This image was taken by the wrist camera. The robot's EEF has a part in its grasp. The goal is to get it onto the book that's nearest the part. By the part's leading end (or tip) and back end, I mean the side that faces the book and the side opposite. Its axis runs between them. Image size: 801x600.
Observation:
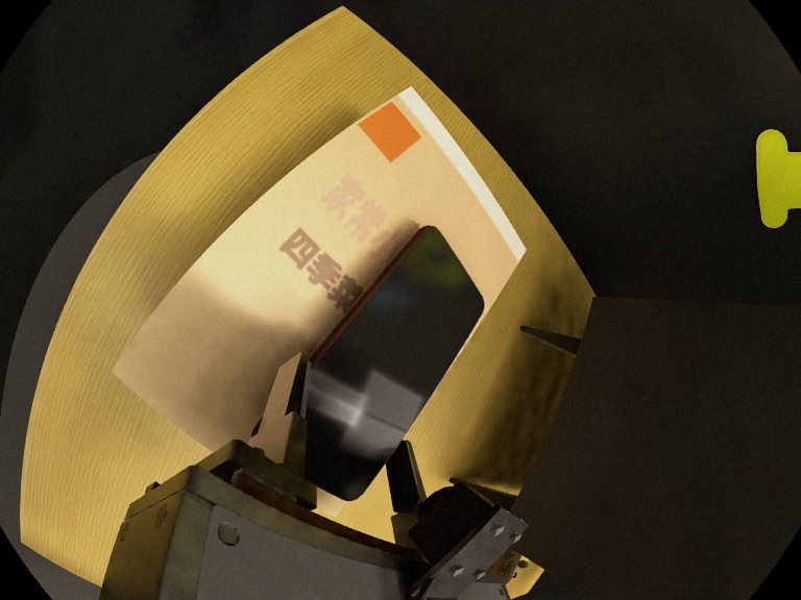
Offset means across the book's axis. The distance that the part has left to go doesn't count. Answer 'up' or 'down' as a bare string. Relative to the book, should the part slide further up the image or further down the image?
up
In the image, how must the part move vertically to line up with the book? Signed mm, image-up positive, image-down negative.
+35.4 mm
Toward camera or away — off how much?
9.6 mm away from the camera.
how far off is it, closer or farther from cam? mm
farther, 9.6 mm
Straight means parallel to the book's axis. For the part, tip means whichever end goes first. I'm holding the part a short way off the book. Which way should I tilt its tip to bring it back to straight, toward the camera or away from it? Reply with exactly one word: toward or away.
away
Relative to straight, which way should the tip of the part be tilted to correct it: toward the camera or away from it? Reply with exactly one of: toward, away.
away
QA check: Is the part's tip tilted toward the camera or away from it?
The tip is tilted 5° toward the camera.
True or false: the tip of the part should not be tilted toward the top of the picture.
False
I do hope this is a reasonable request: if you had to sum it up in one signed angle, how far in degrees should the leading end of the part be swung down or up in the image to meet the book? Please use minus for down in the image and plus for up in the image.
+4°
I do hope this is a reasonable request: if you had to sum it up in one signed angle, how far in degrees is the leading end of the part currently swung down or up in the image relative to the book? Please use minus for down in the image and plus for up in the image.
-4°
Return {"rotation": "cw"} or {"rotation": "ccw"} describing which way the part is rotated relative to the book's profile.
{"rotation": "cw"}
